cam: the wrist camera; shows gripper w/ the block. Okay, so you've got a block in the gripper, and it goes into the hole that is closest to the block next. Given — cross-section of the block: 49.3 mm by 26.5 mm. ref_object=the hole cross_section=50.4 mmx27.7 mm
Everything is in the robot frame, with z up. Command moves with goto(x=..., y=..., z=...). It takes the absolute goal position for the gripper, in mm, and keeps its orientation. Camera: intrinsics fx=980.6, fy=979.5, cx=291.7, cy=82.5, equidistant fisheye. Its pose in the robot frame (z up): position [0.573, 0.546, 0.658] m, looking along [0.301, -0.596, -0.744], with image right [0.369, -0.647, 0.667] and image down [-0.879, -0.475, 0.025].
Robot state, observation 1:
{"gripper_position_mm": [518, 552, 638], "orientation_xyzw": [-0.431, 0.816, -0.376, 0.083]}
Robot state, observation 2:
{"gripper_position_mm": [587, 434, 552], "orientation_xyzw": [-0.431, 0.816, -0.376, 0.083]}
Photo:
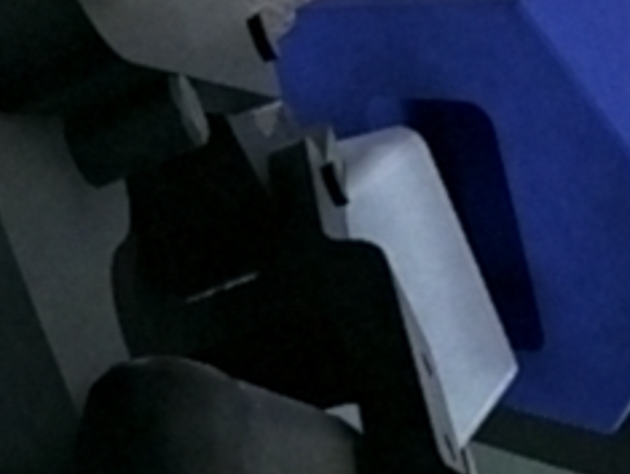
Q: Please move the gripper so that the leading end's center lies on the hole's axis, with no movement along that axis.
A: goto(x=588, y=435, z=554)
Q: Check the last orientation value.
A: [-0.431, 0.816, -0.376, 0.083]
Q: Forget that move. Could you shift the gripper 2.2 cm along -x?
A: goto(x=565, y=434, z=552)
